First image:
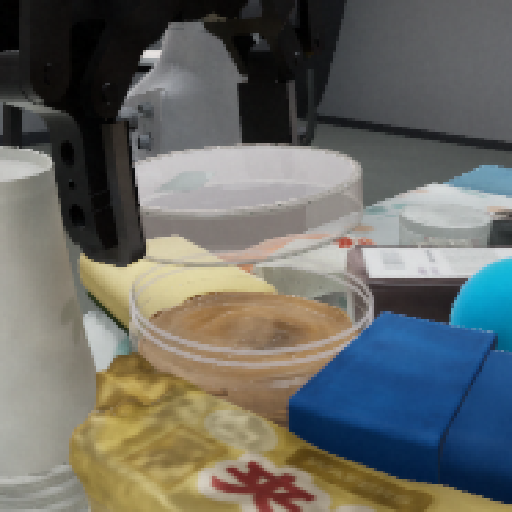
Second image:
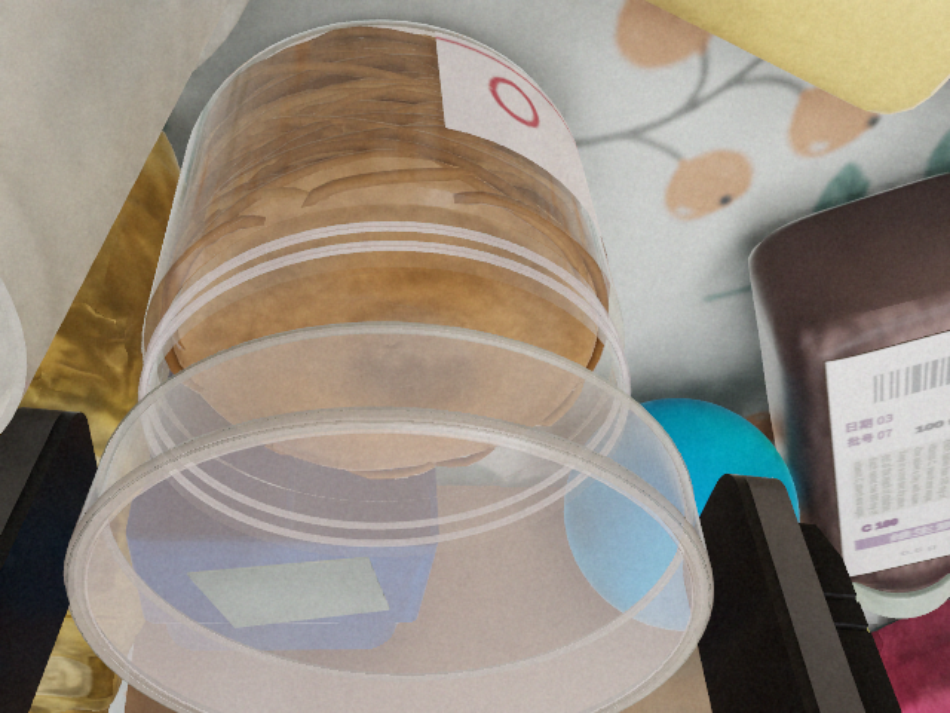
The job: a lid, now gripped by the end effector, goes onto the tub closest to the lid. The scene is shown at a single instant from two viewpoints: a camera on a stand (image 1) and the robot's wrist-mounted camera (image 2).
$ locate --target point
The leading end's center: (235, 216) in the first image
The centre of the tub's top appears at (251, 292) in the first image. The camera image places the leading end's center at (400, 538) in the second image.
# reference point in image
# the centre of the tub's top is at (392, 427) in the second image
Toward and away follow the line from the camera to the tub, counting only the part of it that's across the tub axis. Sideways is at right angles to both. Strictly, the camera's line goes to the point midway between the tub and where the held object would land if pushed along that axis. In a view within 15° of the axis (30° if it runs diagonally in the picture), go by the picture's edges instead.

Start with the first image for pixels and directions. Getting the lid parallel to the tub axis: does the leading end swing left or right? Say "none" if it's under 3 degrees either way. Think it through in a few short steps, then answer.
Leading end at (235, 216)
10 mm back along its center line: (232, 185)
If it were straight, that would be at (236, 185)
The difference has a component of 3.5 px left
At about 3.1 px/mm, that's 3.5 / 3.1 = 1.1 mm
Its back end leans asin(1.1 / 10) = 6° that way, so its leading end points right
Final answer: left
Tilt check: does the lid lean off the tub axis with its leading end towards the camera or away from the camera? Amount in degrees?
away, 1 degree
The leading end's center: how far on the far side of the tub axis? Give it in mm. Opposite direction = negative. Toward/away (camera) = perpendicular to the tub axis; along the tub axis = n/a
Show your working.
The first image: leading end at (235, 216), tub at (251, 292)
The second image: leading end at (400, 538), tub at (392, 427)
Let g be the gap along the axis, d the offset away from the first image's camera, and s the offset to the right in the first image
s ≈ -4.6 mm
In the first image it looks 23.6 mm out along the axis: 0.92 g + 0.39 d = 23.6
In the second image it looks 0.7 mm across the axis (right is positive): 0.88 d + 0.47 s = 0.7
Solving: g = 24.3 mm, d = 3.3 mm
Final answer: +3.3
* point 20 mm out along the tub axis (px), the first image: (250, 233)
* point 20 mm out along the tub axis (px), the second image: (394, 533)
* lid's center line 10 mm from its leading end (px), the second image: (396, 600)
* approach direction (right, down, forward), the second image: [-0.08, -0.75, 0.66]
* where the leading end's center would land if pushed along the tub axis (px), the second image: (396, 406)
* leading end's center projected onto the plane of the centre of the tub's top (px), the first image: (237, 287)
